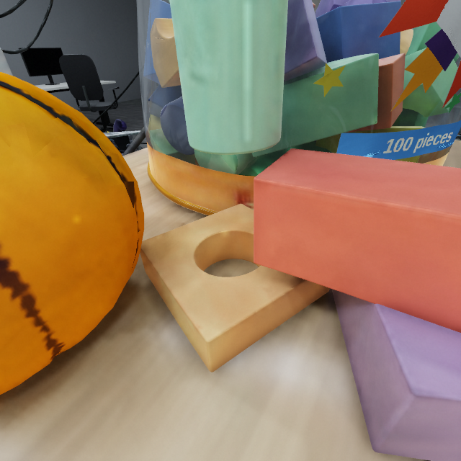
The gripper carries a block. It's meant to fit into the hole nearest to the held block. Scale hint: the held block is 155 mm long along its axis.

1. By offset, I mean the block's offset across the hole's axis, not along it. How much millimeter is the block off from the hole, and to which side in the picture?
3.4 mm to the right
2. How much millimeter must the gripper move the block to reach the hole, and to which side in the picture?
3.4 mm to the left
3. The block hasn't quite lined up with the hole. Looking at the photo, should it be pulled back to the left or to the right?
It should be pulled back to the left.
